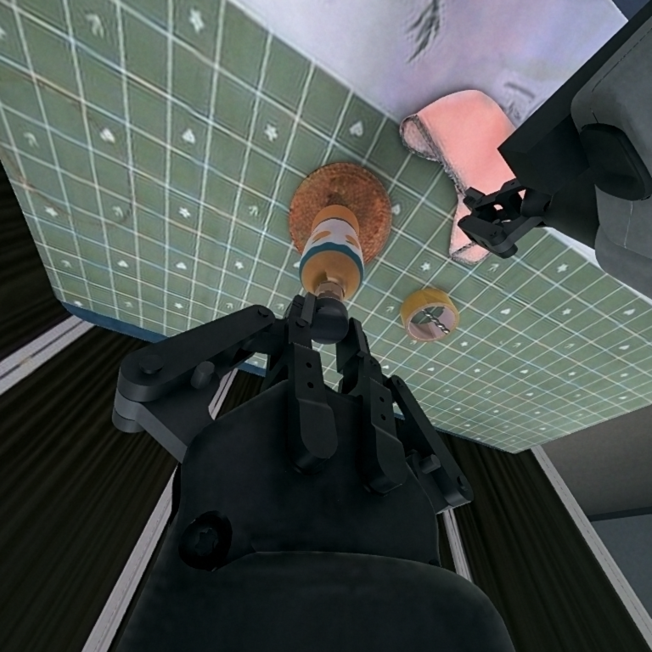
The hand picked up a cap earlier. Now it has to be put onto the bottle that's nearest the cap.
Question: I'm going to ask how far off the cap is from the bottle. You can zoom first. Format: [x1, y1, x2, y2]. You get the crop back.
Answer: [280, 250, 380, 350]
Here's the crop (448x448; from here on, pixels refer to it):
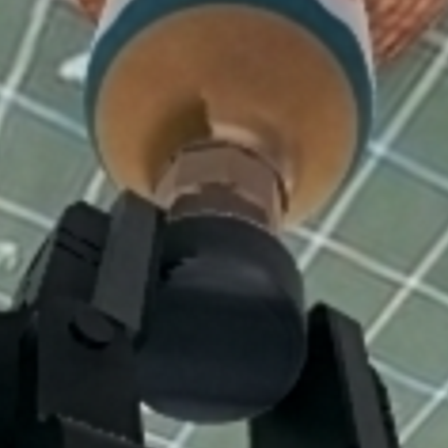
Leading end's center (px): (211, 288)
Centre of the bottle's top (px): (215, 238)
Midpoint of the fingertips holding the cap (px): (209, 320)
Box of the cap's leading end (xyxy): [120, 207, 303, 361]
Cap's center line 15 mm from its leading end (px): (206, 344)
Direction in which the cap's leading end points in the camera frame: [0.06, -0.59, 0.80]
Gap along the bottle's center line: 21.2 mm
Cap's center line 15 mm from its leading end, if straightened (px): (205, 349)
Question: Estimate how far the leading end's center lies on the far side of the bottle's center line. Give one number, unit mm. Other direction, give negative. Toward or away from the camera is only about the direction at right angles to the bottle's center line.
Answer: -4.8
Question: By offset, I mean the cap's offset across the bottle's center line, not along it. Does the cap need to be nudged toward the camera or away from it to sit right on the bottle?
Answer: Away from it
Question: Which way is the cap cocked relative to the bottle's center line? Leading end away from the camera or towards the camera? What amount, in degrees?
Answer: Away, 4 deg
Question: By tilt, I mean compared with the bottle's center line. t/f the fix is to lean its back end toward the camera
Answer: false
